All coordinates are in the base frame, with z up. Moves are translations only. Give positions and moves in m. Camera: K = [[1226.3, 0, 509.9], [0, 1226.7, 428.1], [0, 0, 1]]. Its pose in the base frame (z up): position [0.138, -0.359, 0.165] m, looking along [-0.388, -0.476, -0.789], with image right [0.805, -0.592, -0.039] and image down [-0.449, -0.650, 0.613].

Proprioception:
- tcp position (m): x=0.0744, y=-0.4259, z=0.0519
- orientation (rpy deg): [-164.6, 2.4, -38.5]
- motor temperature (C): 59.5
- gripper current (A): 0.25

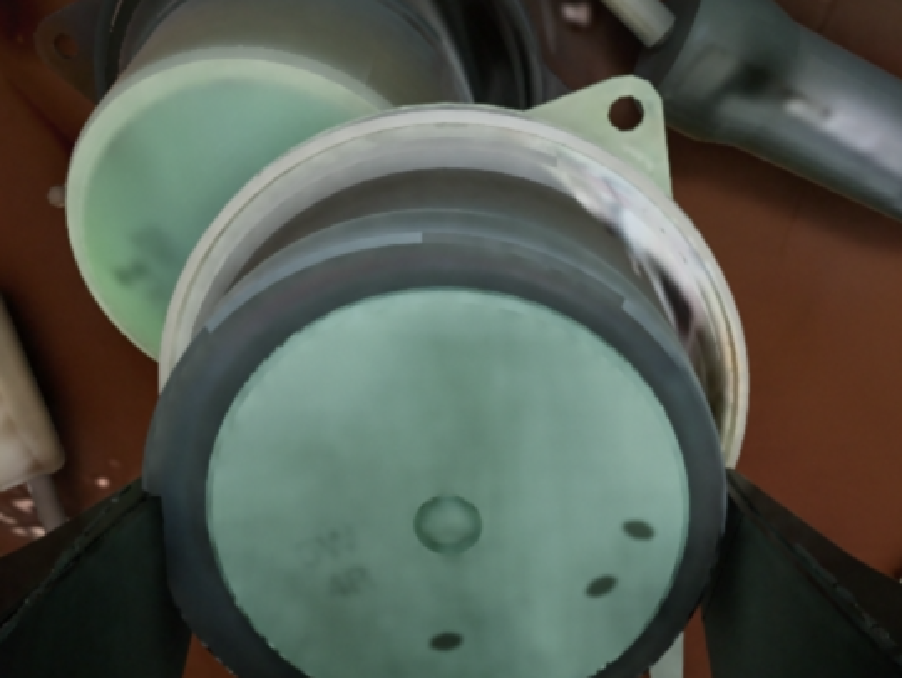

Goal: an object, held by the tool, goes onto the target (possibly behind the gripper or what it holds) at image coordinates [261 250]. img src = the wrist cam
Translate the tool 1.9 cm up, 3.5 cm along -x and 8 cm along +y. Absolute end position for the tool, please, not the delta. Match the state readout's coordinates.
x=0.0394, y=-0.3459, z=0.0709
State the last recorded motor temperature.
59.5 C
